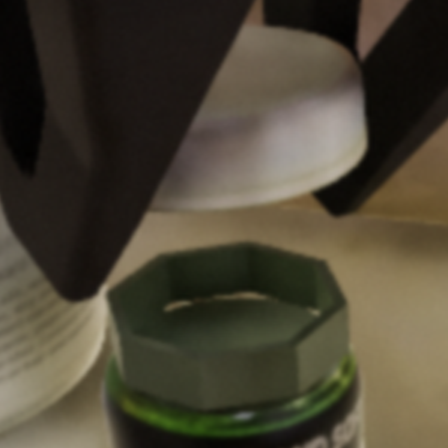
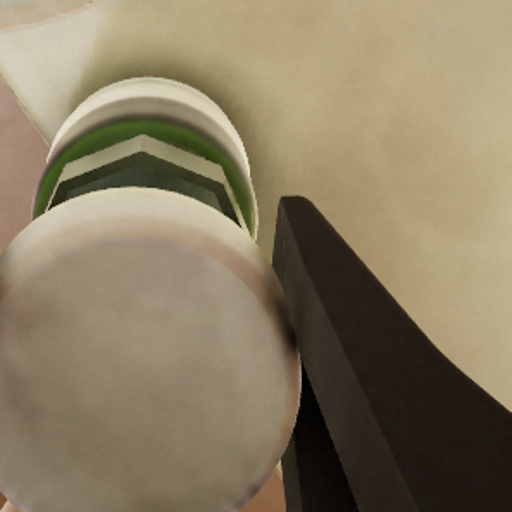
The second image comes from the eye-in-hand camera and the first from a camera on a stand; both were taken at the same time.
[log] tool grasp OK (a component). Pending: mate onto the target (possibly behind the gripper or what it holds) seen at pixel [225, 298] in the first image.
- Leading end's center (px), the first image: [214, 154]
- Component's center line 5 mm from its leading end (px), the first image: [209, 109]
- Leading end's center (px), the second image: [132, 343]
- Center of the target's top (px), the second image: [141, 261]
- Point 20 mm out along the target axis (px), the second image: [133, 353]
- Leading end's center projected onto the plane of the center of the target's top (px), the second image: [139, 263]
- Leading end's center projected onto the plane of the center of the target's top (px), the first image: [225, 299]
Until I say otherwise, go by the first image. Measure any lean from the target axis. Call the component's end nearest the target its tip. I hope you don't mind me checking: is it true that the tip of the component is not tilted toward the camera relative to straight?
No
